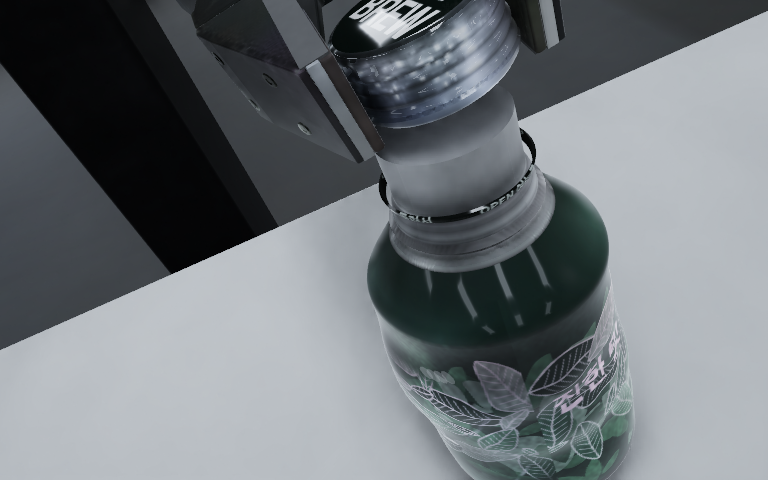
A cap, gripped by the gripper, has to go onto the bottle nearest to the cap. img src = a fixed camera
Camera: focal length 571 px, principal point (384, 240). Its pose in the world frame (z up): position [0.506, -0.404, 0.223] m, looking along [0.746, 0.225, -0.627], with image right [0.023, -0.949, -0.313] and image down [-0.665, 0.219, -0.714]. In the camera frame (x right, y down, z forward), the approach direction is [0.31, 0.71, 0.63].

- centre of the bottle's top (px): (440, 120)
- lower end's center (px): (438, 76)
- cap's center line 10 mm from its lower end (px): (420, 36)
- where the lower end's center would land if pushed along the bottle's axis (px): (448, 111)
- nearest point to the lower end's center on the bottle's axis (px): (429, 84)
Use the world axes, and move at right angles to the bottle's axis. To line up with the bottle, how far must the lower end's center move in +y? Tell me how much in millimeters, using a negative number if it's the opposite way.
+2.0
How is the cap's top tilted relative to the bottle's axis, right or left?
left
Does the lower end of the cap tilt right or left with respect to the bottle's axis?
right
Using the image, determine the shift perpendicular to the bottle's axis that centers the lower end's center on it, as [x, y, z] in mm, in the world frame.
[-2.9, 2.0, 0.0]
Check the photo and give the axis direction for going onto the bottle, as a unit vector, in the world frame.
[0.00, 0.00, -1.00]
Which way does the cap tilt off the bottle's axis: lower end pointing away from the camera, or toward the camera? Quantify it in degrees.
1 degree away
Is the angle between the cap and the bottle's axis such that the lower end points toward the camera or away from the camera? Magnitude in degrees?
1 degree away
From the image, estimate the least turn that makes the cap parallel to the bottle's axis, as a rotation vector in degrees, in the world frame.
[8, 2, 0]
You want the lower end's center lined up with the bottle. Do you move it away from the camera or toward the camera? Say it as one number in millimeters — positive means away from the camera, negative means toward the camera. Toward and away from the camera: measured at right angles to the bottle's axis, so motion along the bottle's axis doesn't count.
-2.7
